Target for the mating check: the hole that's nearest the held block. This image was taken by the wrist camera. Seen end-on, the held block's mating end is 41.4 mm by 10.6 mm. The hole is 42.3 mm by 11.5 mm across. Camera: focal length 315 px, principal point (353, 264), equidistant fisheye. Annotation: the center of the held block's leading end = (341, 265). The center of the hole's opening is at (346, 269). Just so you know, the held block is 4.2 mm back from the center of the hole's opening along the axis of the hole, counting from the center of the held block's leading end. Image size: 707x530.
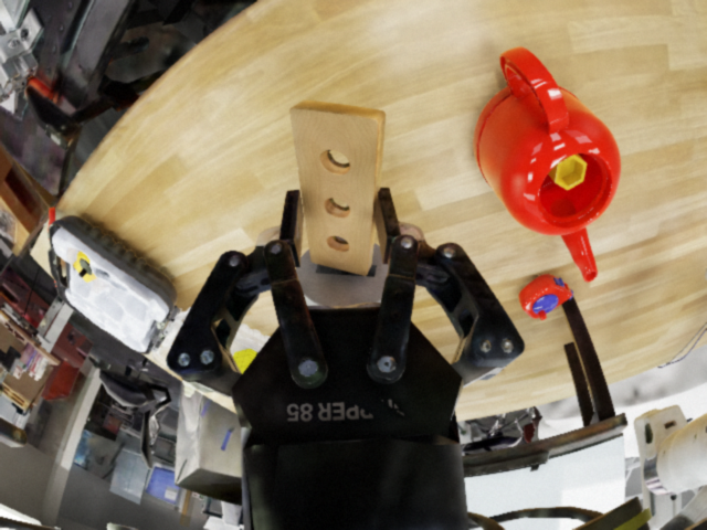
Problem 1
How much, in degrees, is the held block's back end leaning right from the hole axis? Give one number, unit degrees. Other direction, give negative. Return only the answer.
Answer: 0

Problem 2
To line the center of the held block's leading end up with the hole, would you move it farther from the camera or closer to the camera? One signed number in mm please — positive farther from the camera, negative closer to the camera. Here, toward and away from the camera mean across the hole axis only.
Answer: 0.5

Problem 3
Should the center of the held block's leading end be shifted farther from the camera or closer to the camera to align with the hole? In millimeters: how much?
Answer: farther, 0.5 mm

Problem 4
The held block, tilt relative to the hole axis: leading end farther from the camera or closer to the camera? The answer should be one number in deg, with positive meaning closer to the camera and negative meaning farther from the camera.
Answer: -8

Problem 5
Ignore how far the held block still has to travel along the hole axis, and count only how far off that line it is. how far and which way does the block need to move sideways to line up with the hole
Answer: 3.1 mm right

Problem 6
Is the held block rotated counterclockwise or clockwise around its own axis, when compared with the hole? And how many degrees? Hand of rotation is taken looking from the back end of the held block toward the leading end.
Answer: clockwise, 11°

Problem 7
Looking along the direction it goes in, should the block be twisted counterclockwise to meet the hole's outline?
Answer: Yes.
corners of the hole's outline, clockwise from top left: (318, 261), (376, 265), (375, 277), (315, 273)
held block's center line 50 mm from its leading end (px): (340, 213)
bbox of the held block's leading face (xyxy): [312, 253, 370, 277]
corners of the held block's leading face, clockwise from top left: (317, 253), (370, 266), (367, 277), (312, 264)
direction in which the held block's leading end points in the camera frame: [-0.02, 0.60, 0.80]
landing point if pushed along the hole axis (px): (341, 269)
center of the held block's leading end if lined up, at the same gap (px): (346, 264)
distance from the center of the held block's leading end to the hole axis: 3.2 mm
